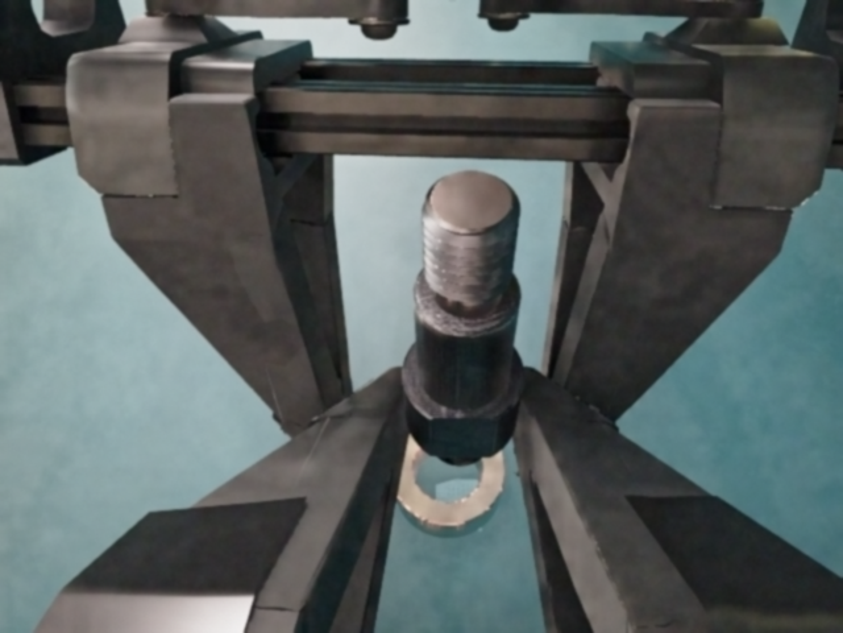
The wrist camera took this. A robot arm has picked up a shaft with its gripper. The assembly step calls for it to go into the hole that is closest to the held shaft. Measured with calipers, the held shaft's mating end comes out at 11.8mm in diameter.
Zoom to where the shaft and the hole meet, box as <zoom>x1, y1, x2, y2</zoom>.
<zoom>330, 300, 600, 570</zoom>
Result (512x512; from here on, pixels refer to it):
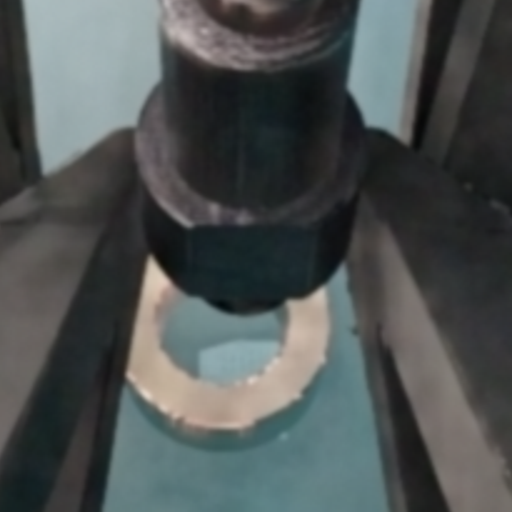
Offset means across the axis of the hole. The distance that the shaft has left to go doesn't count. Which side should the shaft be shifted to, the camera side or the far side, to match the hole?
The far side, 2.1 mm.
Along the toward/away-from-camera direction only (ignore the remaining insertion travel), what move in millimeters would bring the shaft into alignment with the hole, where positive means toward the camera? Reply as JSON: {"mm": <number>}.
{"mm": -2.1}
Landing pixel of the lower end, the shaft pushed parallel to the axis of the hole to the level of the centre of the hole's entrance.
(241, 336)
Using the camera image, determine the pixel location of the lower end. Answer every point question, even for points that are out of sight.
(242, 267)
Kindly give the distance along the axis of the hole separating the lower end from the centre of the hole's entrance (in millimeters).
20.5 mm
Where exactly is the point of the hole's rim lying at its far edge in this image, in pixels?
(222, 256)
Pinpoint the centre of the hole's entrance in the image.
(222, 319)
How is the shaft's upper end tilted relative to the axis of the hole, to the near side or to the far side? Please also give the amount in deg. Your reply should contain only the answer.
far side, 2 degrees
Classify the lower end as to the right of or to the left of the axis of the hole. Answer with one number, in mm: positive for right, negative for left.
2.3
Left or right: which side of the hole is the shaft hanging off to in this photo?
right
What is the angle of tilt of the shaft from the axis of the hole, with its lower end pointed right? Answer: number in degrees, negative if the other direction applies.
-1
